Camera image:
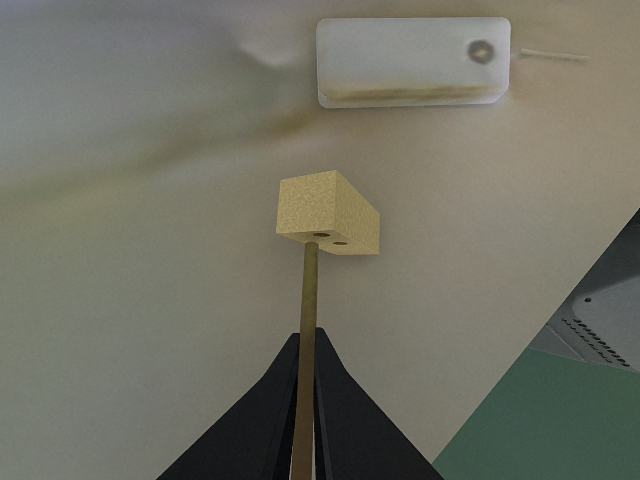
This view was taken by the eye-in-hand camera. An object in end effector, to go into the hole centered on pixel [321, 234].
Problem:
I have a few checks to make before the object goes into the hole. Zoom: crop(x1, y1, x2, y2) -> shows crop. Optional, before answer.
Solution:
crop(270, 210, 370, 310)
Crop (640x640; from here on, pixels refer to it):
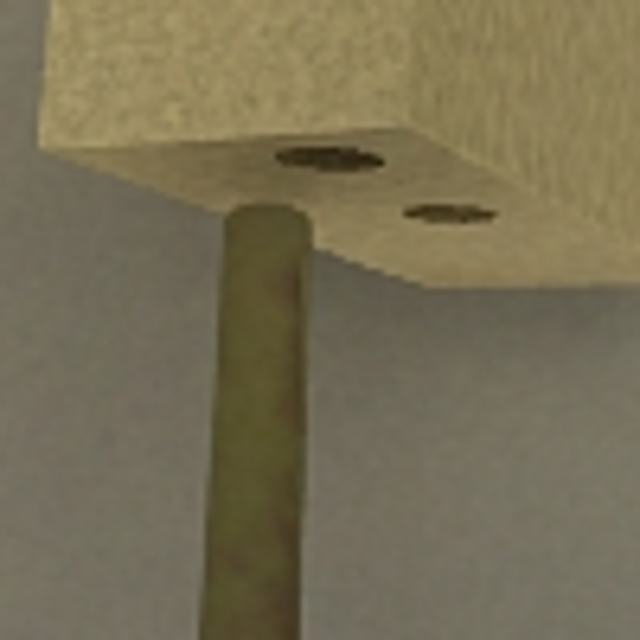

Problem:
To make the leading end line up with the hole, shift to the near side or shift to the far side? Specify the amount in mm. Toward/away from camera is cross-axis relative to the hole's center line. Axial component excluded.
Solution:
Hard to tell from this view: somewhere between 12 mm to the near side and 2 mm to the near side. I'd look again from closer, or from another side.

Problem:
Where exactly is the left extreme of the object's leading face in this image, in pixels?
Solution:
(223, 220)

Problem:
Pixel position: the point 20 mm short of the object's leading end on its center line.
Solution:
(256, 465)

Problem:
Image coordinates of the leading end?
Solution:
(268, 221)

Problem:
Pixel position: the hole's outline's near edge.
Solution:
(331, 147)

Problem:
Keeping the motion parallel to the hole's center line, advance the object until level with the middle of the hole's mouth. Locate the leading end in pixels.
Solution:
(270, 179)

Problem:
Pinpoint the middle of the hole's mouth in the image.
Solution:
(329, 159)

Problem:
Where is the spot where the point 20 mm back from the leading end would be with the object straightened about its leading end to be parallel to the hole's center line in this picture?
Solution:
(251, 481)

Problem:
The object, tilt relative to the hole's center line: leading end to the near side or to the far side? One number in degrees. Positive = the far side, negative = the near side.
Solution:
+18.6

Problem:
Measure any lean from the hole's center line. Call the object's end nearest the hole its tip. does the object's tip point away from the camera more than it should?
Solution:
yes

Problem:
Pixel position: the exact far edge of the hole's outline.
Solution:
(328, 170)

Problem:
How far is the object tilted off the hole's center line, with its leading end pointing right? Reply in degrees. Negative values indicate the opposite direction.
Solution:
-1.1
